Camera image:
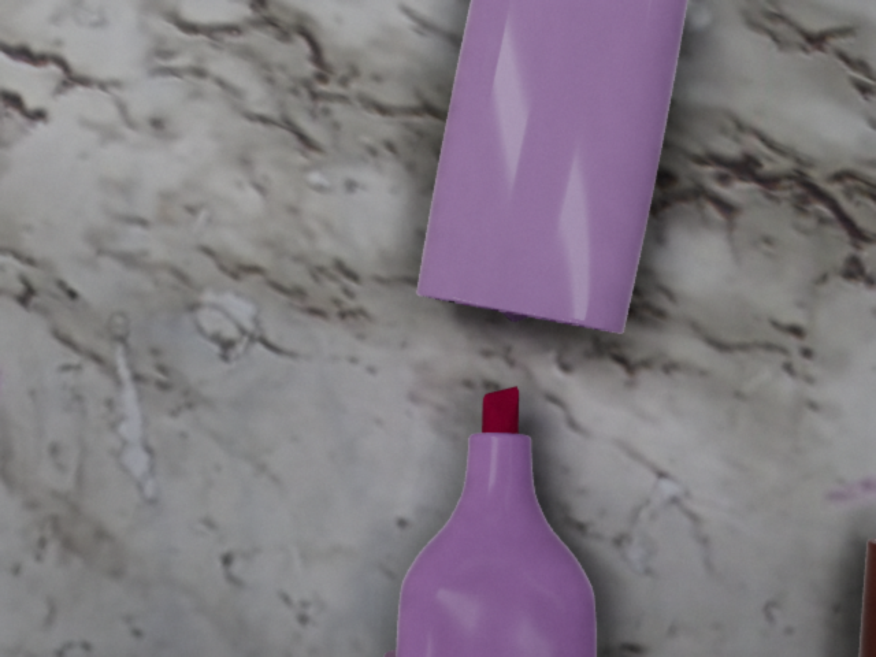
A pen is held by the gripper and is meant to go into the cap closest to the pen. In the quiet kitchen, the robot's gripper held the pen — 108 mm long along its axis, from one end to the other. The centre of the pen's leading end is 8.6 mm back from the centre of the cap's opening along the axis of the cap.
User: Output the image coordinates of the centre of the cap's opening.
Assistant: [519, 314]
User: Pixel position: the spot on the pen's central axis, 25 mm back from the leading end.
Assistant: [496, 608]
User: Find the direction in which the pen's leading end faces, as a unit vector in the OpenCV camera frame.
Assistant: [0.03, -0.98, 0.20]
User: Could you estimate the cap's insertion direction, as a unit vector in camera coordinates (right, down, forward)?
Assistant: [0.18, -0.98, -0.02]
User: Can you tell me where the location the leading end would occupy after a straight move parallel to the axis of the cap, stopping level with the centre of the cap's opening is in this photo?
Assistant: [514, 313]
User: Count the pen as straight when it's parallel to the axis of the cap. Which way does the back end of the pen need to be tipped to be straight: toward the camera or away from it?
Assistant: The back end needs to be tipped away from the camera.
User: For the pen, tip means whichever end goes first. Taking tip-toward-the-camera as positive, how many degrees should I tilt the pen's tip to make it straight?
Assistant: 12 degrees
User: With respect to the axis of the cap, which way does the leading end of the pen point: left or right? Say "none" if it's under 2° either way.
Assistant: Left
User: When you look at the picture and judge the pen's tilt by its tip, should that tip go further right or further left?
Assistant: The tip should go further right.
